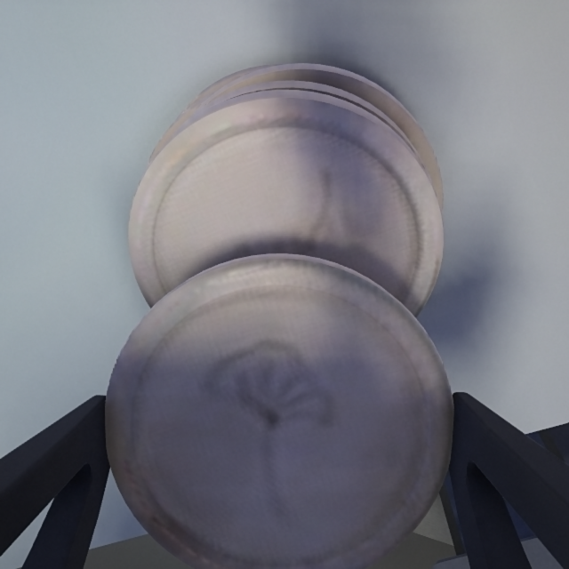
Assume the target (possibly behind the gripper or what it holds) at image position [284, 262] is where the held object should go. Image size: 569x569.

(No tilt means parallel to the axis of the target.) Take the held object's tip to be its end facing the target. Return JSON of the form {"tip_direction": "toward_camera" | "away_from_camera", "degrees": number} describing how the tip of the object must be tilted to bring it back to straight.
{"tip_direction": "toward_camera", "degrees": 23}

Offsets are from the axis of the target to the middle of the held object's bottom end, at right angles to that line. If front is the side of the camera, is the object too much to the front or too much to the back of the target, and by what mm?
Too much to the back, 29.4 mm.

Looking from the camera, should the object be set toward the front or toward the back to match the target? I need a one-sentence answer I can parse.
It should be set toward the front.

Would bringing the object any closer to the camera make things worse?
No
